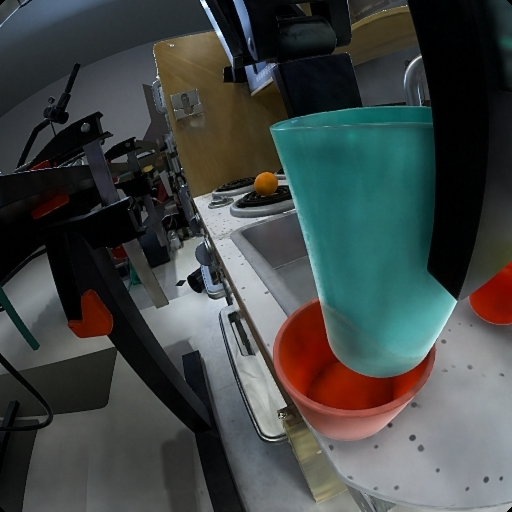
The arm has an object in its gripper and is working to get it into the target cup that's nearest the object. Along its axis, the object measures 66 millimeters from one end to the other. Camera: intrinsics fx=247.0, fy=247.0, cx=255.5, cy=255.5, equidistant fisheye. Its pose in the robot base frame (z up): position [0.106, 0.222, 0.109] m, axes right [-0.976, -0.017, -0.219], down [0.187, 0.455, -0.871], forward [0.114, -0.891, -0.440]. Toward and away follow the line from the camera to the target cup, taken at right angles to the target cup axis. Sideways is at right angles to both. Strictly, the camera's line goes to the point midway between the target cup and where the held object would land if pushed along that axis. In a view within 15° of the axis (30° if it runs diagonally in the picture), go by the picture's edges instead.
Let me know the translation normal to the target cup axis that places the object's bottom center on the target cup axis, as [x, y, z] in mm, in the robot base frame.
[8.5, -1.9, 0.0]
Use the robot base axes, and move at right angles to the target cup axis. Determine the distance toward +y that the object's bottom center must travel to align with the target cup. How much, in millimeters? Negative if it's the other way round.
-1.9
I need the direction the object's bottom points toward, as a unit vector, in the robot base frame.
[-0.02, -0.11, -0.99]
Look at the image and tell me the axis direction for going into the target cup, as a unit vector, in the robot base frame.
[0.00, 0.00, -1.00]
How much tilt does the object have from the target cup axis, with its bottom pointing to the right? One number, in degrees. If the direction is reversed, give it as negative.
-1
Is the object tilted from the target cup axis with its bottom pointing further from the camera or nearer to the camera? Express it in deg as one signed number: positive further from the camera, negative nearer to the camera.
6
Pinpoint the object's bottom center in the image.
(380, 330)
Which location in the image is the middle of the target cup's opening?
(355, 339)
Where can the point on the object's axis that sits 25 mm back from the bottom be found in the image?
(388, 272)
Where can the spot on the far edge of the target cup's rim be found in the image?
(361, 292)
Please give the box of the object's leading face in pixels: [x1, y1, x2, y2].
[327, 292, 431, 379]
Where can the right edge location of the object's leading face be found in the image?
(431, 332)
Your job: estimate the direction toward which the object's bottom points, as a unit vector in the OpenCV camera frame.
[0.24, 0.81, 0.53]
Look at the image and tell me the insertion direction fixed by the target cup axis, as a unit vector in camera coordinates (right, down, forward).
[0.22, 0.87, 0.44]
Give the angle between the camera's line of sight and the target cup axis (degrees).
42 degrees
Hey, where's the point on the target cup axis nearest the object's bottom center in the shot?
(355, 332)
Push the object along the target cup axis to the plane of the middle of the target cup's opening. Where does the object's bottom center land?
(379, 337)
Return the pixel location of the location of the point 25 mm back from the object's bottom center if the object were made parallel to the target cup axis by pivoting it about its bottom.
(386, 267)
